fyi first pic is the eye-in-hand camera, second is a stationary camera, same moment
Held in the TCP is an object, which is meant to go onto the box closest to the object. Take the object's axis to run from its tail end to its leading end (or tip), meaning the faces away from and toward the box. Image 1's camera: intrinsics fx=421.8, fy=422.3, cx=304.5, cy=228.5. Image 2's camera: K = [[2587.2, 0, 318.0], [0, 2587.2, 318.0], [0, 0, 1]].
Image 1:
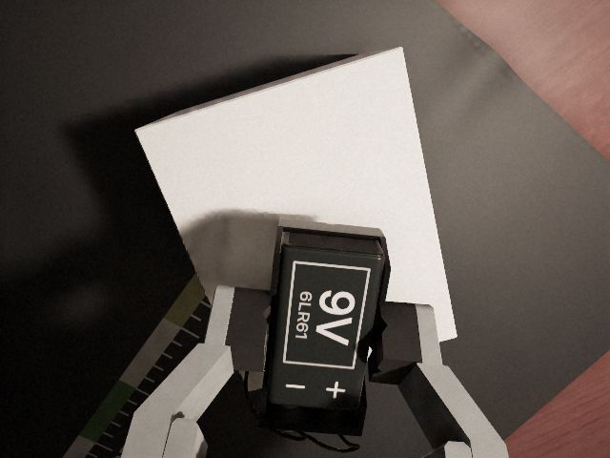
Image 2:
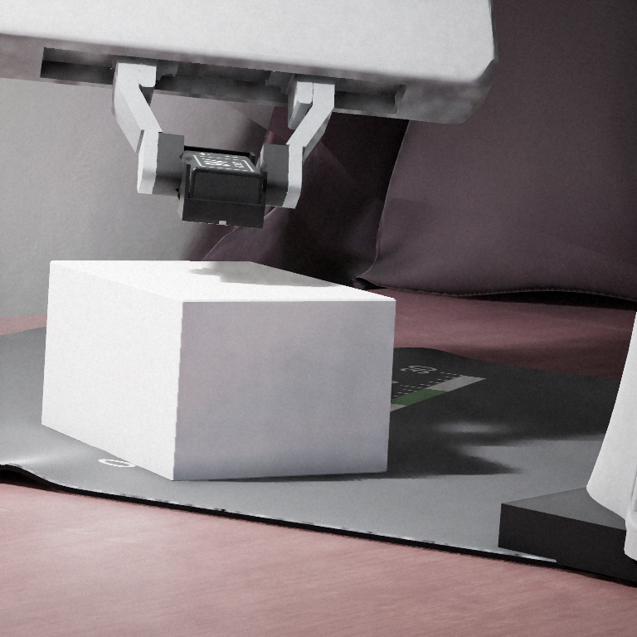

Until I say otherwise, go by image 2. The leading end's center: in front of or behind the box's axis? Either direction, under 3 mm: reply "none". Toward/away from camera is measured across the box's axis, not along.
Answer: Behind
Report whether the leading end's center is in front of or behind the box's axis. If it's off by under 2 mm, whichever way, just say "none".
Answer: Behind
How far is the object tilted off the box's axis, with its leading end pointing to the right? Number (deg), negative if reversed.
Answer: -3
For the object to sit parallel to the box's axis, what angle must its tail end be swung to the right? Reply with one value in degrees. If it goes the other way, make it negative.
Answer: -3
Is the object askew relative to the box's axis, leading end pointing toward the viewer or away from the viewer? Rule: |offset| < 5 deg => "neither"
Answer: neither
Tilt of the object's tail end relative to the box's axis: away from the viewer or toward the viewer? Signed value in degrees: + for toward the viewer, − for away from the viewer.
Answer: 3
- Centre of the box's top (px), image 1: [313, 245]
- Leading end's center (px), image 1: [319, 309]
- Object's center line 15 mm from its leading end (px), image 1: [320, 336]
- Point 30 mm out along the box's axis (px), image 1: [319, 288]
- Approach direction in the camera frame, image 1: [-0.03, -0.36, 0.93]
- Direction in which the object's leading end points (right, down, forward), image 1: [0.00, -0.30, 0.95]
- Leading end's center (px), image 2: [215, 213]
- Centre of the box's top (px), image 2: [218, 278]
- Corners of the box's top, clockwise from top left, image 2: [48, 259], [250, 261], [398, 299], [182, 299]
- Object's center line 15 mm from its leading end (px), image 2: [219, 172]
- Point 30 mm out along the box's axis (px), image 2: [224, 195]
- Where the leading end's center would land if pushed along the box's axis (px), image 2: [211, 275]
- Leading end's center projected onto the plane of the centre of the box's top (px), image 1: [314, 274]
